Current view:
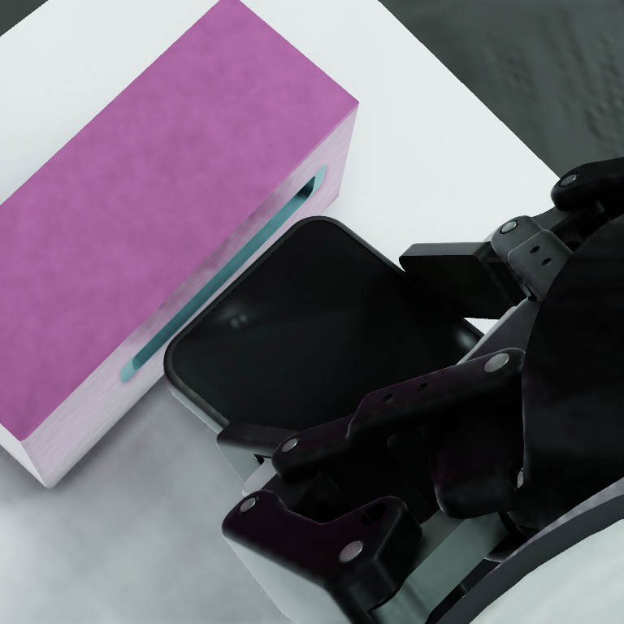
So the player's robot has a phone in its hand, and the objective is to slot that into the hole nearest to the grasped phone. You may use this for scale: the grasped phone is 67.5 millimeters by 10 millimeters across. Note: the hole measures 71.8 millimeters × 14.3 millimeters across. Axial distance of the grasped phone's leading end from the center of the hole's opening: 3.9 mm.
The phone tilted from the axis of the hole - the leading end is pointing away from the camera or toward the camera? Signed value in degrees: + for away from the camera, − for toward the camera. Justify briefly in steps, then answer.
If it were straight, the phone would be seen about 78° from end-on
It's seen about 72° from end-on
Its tail end leans 78 - 72 = 6° toward the camera, so its leading end points away from the camera
Answer: 6

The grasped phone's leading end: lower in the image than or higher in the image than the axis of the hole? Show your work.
Leading end at x=234, y=286, hole at x=225, y=273
Gap along the axis ≈ 3.9 mm
Pushed straight in, it lands at x=223, y=277
Its miss has a component of 4.3 px down in the image
Scale that way ≈ 3.68 px/mm
Offset = 4.3 / 3.68 = 1.2 mm
Answer: Lower

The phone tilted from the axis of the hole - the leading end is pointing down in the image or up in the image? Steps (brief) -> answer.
Leading end at x=234, y=286
30 mm back along its center line: x=316, y=354
If it were straight, that would be at x=315, y=359
The difference has a component of 4.5 px up in the image
At about 3.73 px/mm, that's 4.5 / 3.73 = 1.2 mm
Its tail end leans asin(1.2 / 30) = 2° that way, so its leading end points down in the image
Answer: Down

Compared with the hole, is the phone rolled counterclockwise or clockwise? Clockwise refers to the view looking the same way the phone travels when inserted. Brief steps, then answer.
Across its leading end, its midline runs from x=160, y=356 to x=303, y=220
Matched to the hole, that would run from x=161, y=361 to x=303, y=214
So it's rolled about 7° clockwise
Answer: Clockwise

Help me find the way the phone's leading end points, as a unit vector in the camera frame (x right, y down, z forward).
[-0.75, -0.61, 0.26]
